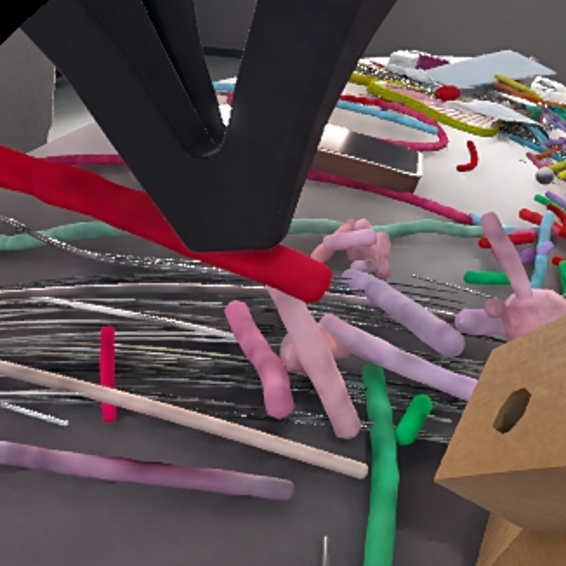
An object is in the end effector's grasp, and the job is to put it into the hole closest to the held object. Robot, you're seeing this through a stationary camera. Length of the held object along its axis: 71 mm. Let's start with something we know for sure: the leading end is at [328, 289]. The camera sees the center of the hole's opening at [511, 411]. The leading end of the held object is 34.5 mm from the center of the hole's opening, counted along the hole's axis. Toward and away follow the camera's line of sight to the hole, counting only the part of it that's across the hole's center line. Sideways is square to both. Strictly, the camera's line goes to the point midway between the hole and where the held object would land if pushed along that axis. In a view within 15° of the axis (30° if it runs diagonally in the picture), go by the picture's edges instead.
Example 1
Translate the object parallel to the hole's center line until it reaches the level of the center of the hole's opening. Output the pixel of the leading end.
[511, 402]

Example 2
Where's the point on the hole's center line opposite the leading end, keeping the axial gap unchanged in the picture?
[323, 296]

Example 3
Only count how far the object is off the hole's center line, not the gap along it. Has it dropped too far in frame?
No

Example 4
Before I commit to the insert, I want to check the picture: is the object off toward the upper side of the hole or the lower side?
It's off toward the upper side in the picture.

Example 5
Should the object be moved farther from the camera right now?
No

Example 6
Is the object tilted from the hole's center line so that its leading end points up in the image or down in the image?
Up

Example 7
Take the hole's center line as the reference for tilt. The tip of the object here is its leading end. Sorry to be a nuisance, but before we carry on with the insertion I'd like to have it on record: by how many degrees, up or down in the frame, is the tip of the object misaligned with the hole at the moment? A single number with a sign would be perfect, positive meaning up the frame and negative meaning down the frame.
+4°

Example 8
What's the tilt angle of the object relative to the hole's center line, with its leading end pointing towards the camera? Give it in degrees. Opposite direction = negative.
2

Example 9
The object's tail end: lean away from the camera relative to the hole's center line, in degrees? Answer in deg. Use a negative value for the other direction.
2
